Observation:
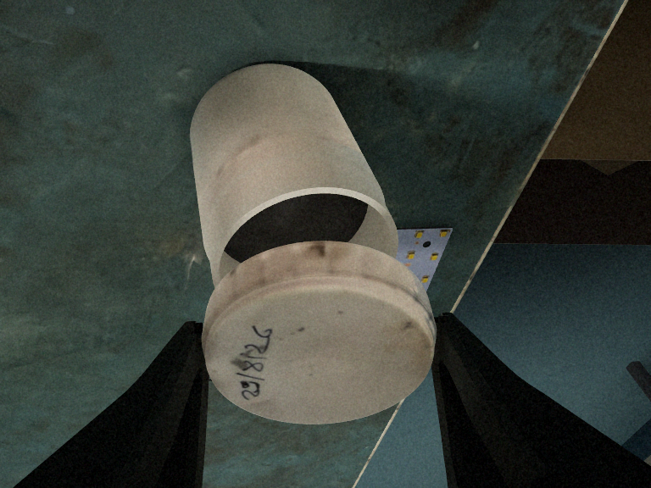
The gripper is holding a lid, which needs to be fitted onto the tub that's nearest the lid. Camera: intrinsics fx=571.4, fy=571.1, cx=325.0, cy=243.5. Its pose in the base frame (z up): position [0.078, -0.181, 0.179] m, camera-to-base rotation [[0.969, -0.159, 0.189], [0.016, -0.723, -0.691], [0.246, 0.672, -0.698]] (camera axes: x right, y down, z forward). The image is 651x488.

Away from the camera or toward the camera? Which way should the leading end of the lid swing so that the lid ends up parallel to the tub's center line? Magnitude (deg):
toward, 3°
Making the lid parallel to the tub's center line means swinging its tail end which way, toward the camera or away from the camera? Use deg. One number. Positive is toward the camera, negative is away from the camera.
-3
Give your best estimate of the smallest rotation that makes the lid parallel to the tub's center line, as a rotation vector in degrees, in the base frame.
[1, 11, 0]
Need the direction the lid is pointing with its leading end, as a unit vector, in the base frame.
[0.20, -0.02, -0.98]
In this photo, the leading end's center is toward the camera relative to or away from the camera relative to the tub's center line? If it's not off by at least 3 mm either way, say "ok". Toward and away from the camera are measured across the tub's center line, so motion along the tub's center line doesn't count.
away
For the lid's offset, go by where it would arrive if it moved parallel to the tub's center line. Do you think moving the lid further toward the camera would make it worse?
No
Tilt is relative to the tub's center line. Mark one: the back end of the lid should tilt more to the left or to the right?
right
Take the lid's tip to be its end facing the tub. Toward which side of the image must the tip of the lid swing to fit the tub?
Left
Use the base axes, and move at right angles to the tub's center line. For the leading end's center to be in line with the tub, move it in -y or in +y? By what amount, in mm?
+y, 12.8 mm
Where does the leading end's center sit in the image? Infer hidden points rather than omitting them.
(318, 320)
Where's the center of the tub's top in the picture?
(308, 263)
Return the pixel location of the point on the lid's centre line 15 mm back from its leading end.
(320, 364)
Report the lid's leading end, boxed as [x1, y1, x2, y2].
[206, 238, 429, 383]
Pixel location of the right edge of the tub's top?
(398, 234)
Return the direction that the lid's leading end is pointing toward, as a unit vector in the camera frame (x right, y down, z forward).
[-0.05, -0.68, 0.73]
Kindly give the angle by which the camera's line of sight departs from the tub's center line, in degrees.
47°
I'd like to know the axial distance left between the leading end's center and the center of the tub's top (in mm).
10.4 mm
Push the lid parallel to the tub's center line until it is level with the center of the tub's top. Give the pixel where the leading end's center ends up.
(310, 293)
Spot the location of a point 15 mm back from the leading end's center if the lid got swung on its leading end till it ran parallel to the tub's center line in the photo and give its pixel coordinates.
(332, 364)
